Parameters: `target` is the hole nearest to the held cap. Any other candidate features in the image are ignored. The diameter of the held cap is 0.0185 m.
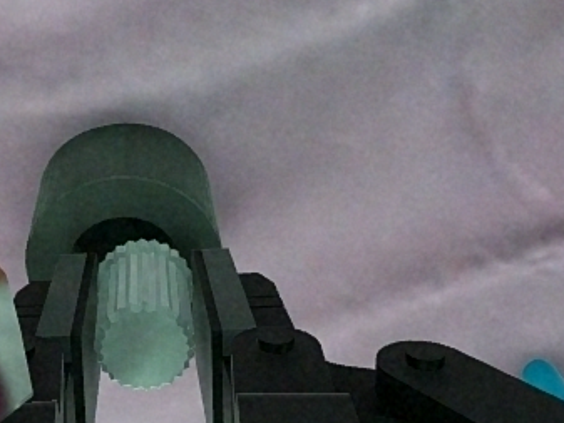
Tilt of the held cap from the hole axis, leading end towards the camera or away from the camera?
Away
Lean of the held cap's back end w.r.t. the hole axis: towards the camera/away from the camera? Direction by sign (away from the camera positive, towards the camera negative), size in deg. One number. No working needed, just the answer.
-8
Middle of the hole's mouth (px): (124,265)
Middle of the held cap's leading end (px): (143,284)
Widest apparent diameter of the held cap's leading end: 99 px
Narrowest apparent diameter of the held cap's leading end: 89 px
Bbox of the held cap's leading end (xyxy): [94, 238, 193, 328]
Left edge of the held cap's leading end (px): (94,284)
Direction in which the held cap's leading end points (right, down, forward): [-0.02, -0.28, 0.96]
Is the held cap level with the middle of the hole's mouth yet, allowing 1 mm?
No
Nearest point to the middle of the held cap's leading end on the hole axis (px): (124,283)
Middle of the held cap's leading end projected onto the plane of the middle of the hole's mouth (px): (143,265)
